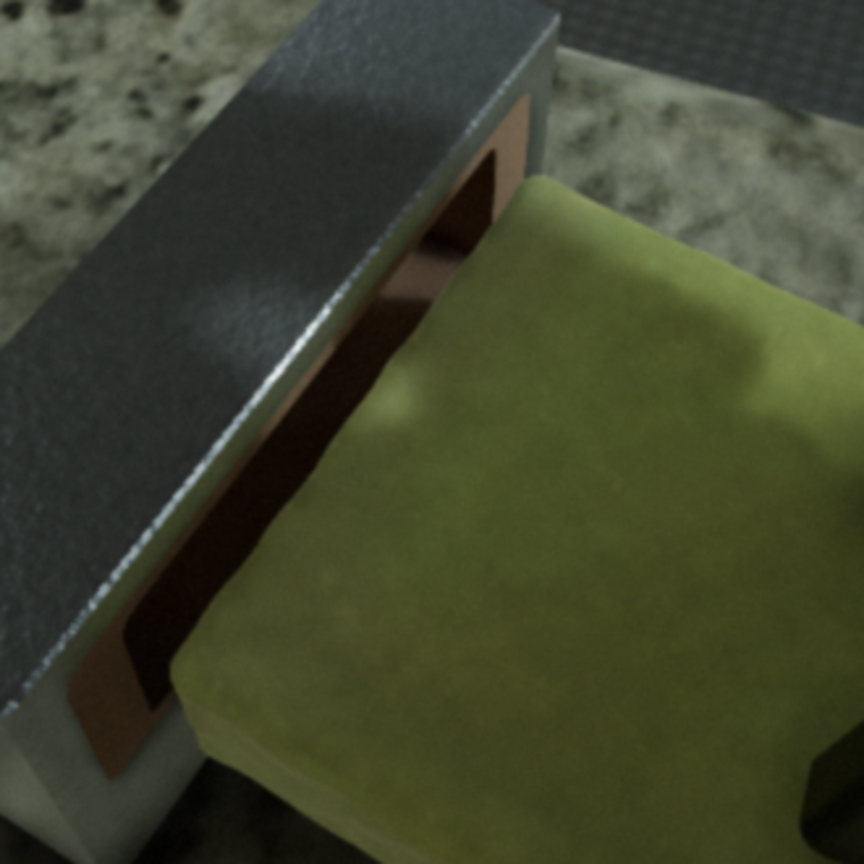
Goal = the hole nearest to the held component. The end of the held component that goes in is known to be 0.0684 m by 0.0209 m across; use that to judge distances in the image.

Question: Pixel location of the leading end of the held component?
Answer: (363, 440)
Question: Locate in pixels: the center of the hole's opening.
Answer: (332, 416)
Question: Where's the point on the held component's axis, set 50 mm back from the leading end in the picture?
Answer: (800, 678)
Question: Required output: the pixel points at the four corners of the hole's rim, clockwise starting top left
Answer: (499, 138), (489, 260), (152, 715), (117, 629)
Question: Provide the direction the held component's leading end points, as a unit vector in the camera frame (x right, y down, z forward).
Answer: [-0.85, -0.46, 0.26]
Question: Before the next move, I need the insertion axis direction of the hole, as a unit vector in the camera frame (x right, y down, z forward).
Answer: [-0.85, -0.45, 0.26]
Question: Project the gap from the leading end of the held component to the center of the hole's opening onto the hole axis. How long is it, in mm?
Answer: 5.5 mm
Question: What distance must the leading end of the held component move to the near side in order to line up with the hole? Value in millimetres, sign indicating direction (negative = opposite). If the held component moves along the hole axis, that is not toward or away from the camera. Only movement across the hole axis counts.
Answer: -3.8
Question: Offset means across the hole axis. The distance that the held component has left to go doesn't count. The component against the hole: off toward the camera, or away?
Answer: toward the camera
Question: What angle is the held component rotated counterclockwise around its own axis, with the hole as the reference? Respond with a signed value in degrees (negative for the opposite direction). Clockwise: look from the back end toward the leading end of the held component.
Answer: 3
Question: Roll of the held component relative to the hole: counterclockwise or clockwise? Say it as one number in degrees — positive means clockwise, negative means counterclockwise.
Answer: -3
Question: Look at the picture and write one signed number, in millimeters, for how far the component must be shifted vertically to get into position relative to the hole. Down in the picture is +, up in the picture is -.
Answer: -0.7 mm
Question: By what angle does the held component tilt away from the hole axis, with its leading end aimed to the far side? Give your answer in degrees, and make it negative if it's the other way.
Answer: 0
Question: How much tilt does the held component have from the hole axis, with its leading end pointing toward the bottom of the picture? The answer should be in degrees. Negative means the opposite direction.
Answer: 0
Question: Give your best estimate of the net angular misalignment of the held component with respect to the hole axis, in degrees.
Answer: 0°
